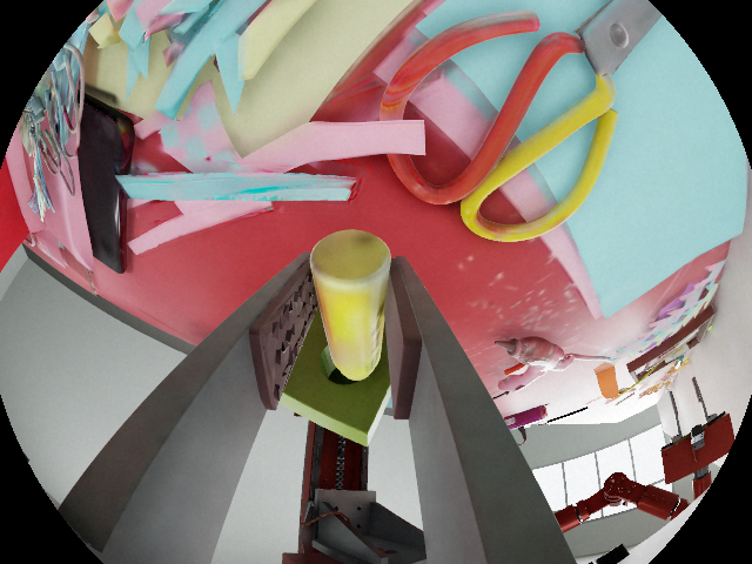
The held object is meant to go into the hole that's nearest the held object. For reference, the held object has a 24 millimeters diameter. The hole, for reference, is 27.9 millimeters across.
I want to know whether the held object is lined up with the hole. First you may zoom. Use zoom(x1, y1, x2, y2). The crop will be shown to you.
zoom(270, 270, 440, 440)
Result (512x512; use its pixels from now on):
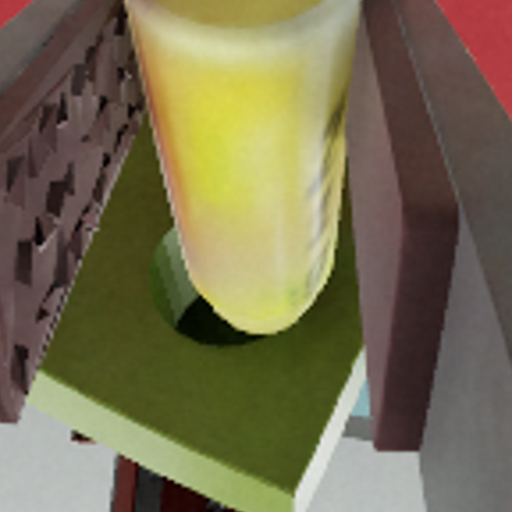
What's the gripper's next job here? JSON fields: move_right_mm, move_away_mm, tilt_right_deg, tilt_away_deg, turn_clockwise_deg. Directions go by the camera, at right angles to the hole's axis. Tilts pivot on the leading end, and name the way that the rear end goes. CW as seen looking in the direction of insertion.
{"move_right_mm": -6.1, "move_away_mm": 4.0, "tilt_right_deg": 0, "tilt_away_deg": 0, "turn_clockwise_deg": 0}
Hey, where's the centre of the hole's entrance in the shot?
[225, 274]
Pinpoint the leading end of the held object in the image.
[261, 289]
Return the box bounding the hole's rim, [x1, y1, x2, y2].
[148, 207, 303, 347]
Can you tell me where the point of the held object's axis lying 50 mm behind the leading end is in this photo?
[251, 133]
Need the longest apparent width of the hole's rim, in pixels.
155 px
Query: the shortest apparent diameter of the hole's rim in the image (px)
139 px
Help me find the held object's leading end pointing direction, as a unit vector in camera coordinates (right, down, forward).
[-0.03, 0.65, 0.76]
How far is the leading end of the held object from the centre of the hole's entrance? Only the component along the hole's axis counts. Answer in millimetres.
0.4 mm
